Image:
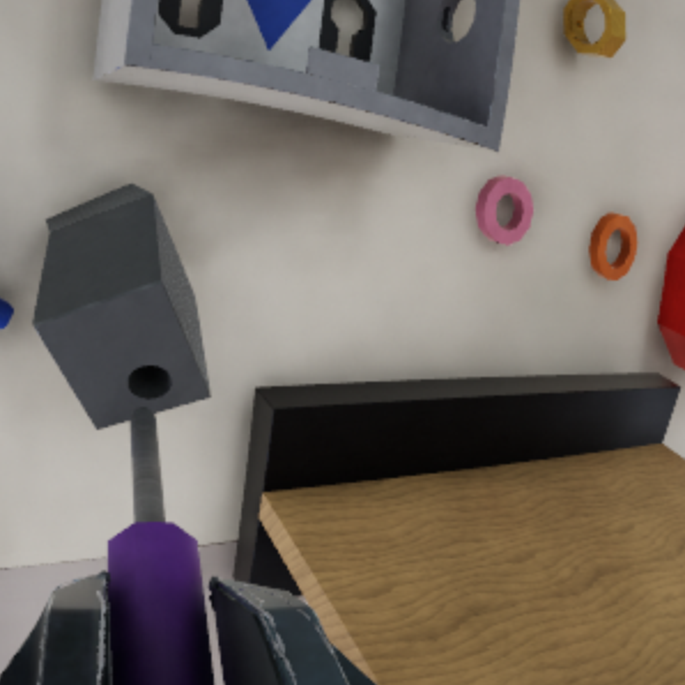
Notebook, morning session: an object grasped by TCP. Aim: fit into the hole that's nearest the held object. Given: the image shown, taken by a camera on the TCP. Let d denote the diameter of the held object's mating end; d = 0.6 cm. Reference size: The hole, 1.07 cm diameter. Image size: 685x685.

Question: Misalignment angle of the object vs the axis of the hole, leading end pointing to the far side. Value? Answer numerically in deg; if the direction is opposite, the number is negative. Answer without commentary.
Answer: 6
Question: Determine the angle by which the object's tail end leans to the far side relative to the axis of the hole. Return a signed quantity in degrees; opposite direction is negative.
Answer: -6
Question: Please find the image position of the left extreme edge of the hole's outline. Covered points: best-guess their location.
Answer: (127, 383)
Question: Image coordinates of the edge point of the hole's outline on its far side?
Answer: (150, 399)
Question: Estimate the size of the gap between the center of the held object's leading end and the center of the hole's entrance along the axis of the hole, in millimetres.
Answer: 10 mm
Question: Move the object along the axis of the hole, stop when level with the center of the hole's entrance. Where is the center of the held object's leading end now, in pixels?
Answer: (141, 383)
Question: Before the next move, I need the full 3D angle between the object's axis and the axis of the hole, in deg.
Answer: 7 deg
